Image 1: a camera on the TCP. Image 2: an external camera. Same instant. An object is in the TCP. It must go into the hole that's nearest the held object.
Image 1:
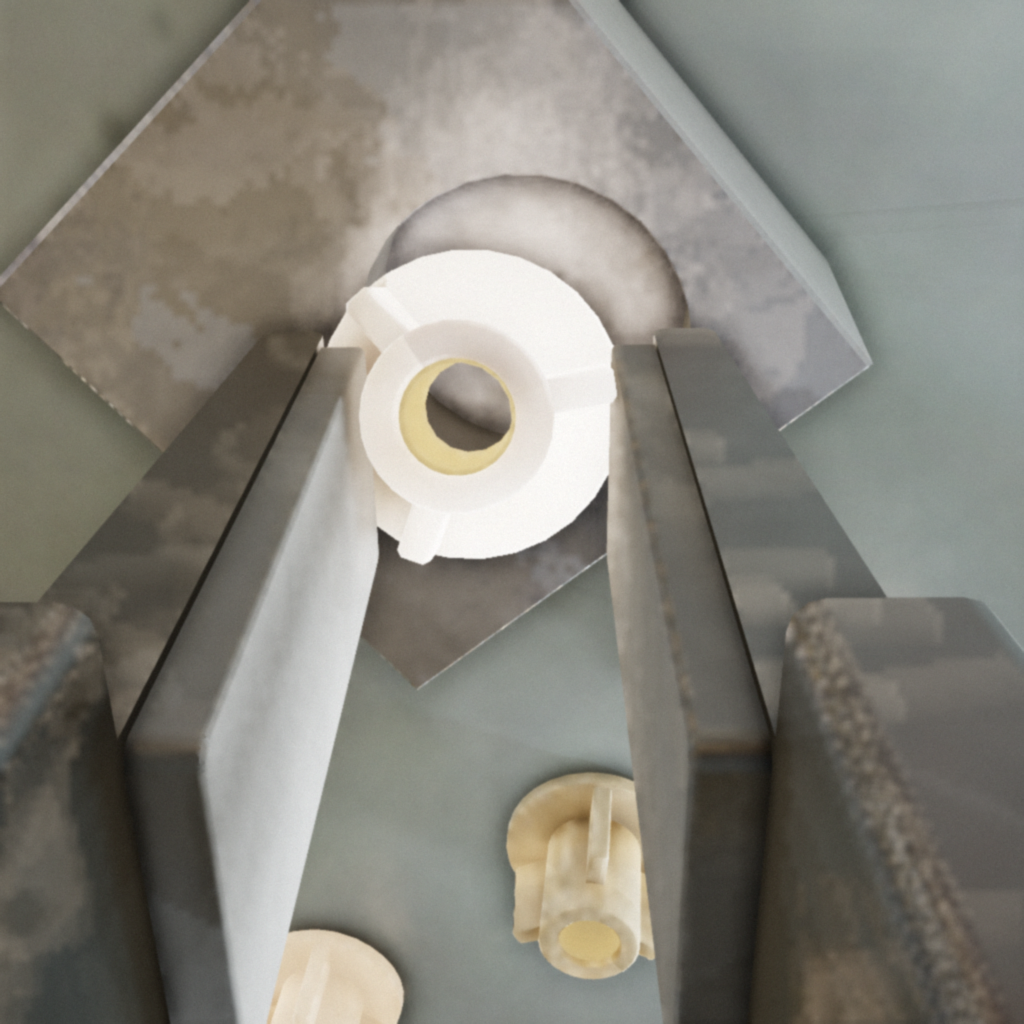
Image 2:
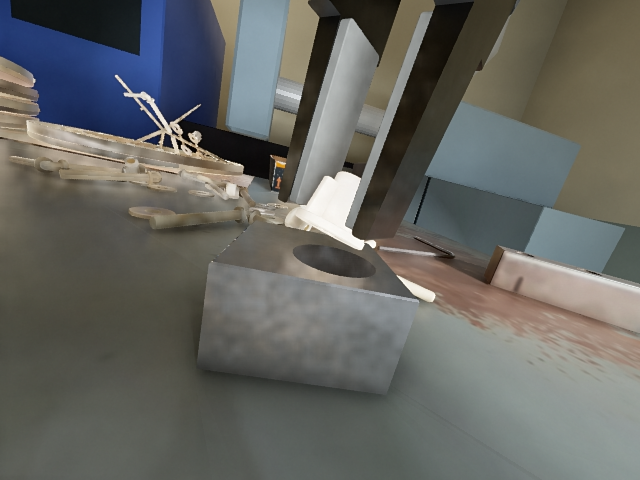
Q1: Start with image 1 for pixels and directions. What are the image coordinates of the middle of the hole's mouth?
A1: (522, 341)
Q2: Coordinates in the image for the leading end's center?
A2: (471, 405)
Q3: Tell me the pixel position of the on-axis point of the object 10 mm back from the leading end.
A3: (464, 411)
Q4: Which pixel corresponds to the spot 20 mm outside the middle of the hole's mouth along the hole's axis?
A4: (496, 440)
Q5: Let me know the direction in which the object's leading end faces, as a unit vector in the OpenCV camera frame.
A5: [0.02, -0.13, 0.99]
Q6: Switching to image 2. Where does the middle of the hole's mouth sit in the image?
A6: (334, 258)
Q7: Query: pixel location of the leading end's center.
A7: (327, 232)
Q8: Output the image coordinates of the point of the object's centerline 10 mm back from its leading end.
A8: (342, 205)
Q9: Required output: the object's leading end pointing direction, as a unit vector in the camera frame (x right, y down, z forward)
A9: [-0.48, 0.88, -0.01]
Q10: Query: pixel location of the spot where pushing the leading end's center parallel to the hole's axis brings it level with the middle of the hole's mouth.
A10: (321, 256)
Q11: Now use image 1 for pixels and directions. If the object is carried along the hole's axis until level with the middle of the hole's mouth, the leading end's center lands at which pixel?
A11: (484, 368)
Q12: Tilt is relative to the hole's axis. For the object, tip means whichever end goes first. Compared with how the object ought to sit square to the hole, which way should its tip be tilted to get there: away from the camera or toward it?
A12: Toward it
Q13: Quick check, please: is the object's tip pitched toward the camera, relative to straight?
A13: No
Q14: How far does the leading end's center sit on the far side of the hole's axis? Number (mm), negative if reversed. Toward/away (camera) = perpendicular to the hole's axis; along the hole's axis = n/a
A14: 3.3
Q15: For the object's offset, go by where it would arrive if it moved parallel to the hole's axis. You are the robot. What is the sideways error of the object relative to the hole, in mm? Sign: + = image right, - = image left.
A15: -2.5 mm
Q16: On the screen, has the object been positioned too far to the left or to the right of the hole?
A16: It has been positioned too far to the left.
